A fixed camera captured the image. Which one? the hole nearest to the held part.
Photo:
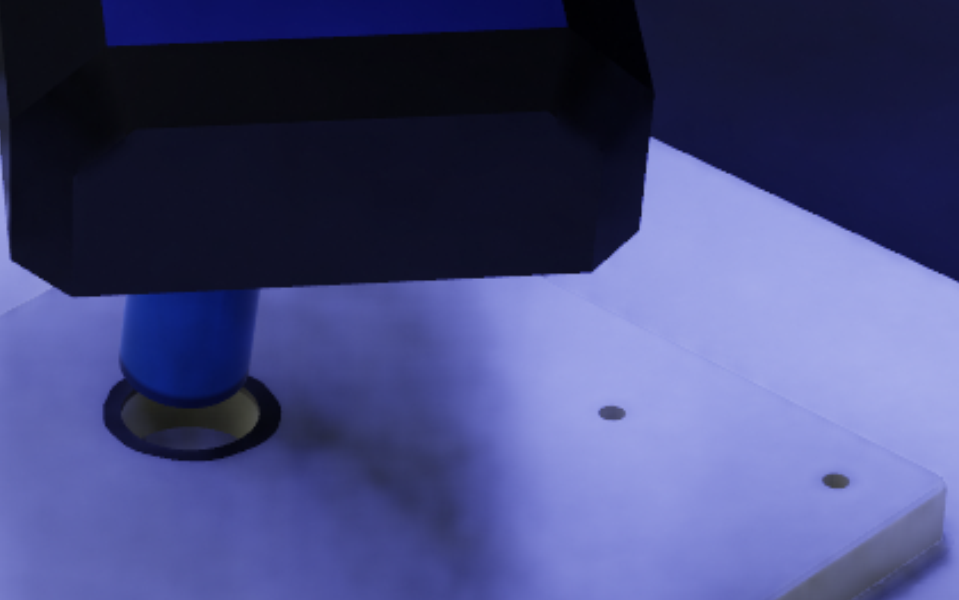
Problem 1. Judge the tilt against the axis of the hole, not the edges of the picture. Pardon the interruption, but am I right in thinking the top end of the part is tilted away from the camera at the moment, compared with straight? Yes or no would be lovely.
No
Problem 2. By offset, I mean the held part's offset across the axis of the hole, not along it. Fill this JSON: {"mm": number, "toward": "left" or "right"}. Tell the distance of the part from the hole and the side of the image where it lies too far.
{"mm": 0.8, "toward": "left"}
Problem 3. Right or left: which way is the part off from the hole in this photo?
It's off to the left.
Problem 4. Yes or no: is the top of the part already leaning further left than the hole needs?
no
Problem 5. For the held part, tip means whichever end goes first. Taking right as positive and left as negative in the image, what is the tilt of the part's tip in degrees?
-4.8°
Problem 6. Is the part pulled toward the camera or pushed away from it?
pulled
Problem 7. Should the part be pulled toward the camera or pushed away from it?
pushed
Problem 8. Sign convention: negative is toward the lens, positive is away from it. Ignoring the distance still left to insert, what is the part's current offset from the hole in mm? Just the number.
-4.7
